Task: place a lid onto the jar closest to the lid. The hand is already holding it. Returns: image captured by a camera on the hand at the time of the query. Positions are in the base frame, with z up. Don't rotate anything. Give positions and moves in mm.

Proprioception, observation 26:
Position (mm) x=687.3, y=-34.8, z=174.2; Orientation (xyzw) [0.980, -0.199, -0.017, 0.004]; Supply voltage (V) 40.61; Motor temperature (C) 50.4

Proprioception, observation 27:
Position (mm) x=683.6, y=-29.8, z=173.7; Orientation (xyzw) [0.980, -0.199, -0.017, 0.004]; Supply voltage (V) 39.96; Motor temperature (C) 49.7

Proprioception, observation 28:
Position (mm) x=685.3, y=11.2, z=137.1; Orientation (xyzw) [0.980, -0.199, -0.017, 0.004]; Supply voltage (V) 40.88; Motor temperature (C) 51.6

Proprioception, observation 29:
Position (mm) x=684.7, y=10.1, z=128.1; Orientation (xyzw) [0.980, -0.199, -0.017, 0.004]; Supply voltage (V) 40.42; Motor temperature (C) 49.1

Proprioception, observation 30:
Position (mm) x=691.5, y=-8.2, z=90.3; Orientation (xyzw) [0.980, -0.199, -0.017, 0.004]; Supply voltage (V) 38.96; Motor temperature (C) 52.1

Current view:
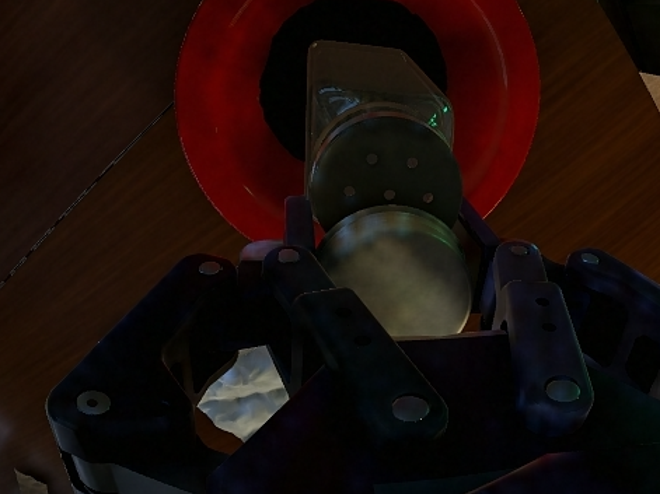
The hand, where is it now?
x=691.5, y=-8.2, z=90.3
